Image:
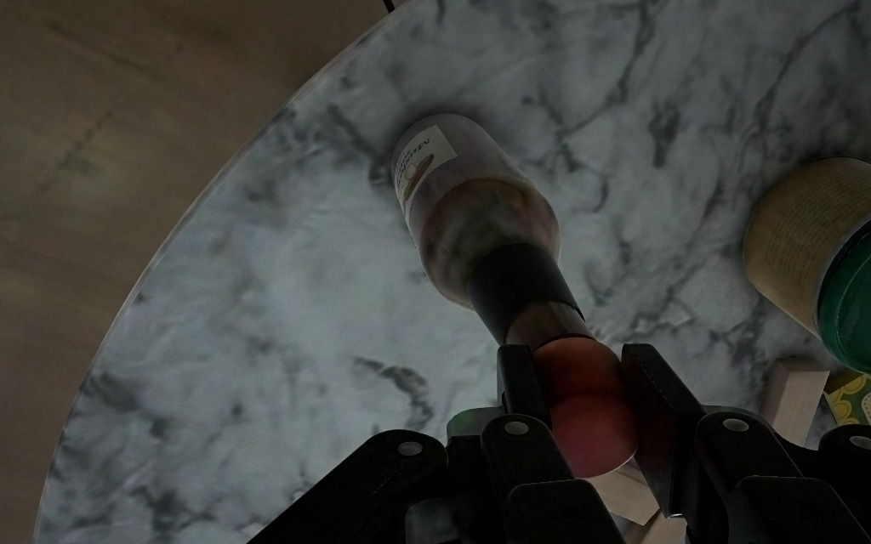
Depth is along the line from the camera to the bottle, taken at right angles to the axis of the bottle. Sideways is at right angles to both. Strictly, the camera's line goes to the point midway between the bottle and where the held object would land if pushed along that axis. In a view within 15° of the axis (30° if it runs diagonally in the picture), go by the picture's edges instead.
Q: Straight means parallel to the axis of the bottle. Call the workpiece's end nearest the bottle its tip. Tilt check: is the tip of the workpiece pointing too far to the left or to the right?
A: right
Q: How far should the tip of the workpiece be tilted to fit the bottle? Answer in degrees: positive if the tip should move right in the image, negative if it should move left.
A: -10°
